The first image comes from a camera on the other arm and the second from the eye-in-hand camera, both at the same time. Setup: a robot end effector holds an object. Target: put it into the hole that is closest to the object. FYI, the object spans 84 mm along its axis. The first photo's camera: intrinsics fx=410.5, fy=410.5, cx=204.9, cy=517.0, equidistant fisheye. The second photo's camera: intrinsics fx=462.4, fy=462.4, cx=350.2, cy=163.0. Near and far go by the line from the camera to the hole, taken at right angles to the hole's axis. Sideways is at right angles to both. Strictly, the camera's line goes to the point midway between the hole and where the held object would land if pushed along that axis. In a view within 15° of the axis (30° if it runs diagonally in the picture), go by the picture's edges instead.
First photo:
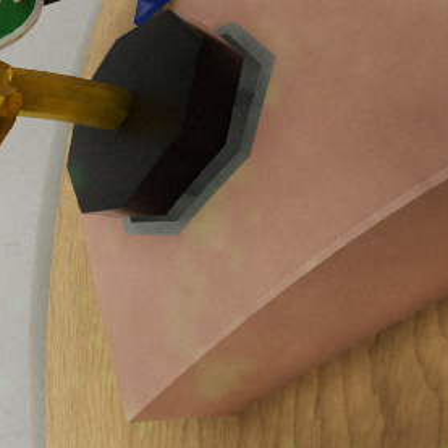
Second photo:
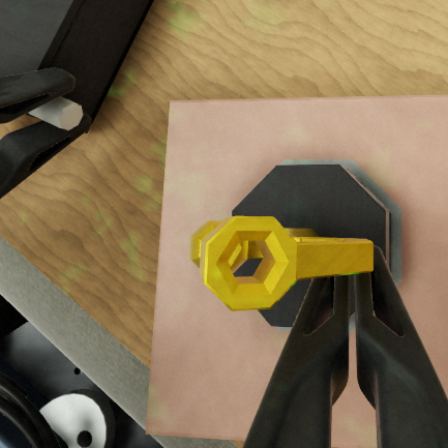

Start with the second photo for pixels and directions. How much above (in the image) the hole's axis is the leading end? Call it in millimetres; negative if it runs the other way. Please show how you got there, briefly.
Leading end at (314,243), hole at (315,243)
Gap along the axis ≈ 3.5 mm
Pushed straight in, it lands at (316,243)
Its miss has a component of 0.2 px up in the image
Scale that way ≈ 3.24 px/mm
Offset = 0.2 / 3.24 = 0.1 mm
=> 0.1
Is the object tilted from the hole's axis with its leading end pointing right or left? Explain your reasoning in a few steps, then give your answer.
Leading end at (314,243)
50 mm back along its center line: (247,250)
If it were straight, that would be at (266,248)
The difference has a component of 19.0 px left
At about 4.85 px/mm, that's 19.0 / 4.85 = 3.9 mm
Its tail end leans asin(3.9 / 50) = 4° that way, so its leading end points right
=> Right
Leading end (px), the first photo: (160,121)
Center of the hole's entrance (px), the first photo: (174,126)
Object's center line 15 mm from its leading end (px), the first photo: (95,104)
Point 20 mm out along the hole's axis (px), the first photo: (87,101)
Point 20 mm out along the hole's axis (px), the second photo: (301,244)
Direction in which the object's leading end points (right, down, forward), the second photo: [0.19, 0.14, 0.97]
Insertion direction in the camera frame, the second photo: [0.12, 0.15, 0.98]
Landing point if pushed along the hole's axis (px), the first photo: (174,125)
